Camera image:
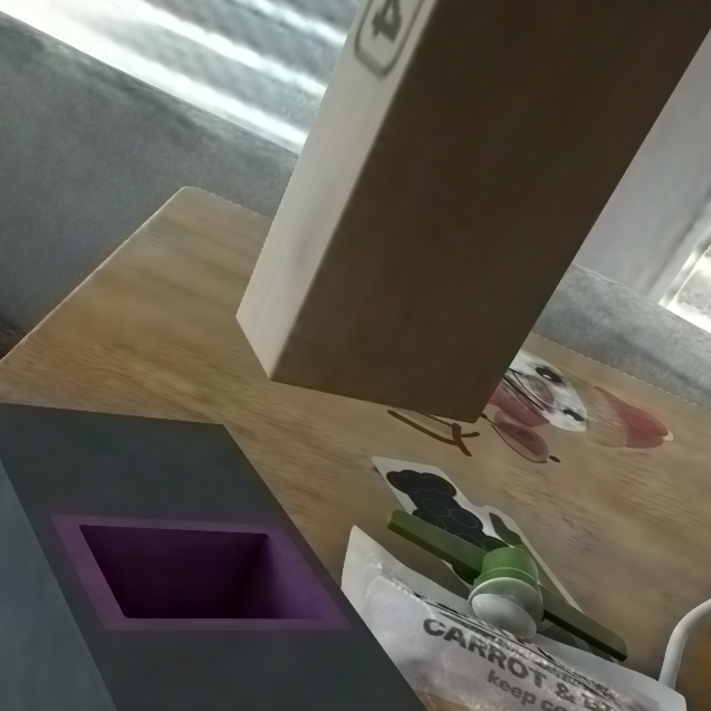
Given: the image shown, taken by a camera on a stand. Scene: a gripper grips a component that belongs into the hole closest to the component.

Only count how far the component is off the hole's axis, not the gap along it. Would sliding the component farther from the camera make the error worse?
No
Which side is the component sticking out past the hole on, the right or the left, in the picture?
right
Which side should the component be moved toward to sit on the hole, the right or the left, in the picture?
left
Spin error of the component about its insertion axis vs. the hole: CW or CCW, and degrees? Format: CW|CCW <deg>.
CW 10
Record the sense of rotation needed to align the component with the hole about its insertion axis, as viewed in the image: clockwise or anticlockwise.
anticlockwise
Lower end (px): (354, 371)
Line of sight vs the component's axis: 70°
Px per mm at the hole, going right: 7.8
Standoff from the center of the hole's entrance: 32 mm
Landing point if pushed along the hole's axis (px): (241, 601)
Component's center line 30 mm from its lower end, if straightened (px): (504, 66)
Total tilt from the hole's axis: 0°
